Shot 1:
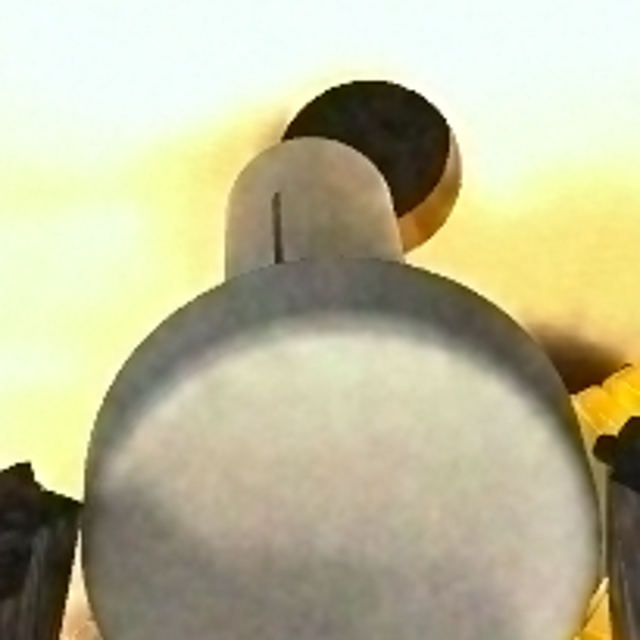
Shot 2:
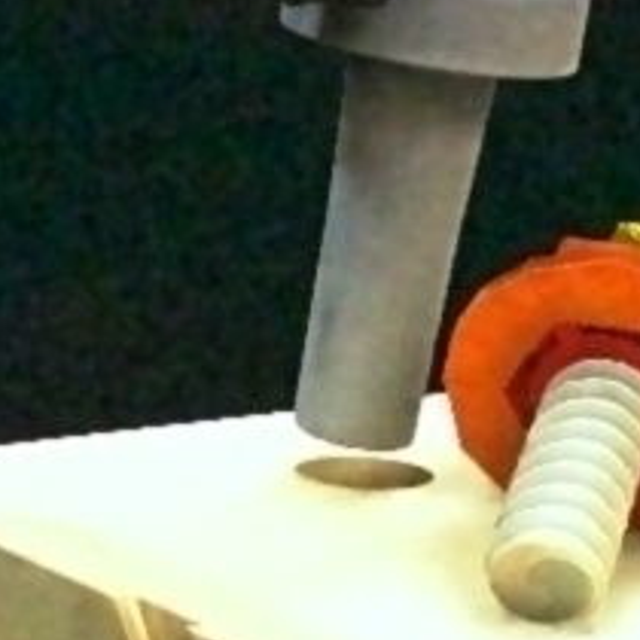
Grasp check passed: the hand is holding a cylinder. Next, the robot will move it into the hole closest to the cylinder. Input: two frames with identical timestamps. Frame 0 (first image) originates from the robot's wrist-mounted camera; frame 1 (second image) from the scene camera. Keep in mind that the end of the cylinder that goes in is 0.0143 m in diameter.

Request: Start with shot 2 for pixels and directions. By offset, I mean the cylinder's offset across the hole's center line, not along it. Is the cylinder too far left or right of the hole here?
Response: left

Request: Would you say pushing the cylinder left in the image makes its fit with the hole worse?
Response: Yes

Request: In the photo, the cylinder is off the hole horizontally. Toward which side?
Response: The left side

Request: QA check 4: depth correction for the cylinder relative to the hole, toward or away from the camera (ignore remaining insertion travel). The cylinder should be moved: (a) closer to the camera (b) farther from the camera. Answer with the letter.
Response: b

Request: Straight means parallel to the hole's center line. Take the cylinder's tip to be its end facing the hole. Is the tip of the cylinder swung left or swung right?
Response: It's swung left.

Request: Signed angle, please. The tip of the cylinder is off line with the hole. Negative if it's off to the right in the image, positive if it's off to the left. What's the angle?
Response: 7°

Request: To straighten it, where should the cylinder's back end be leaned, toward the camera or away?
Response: It should be leaned away from the camera.

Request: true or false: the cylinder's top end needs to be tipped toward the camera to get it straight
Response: false
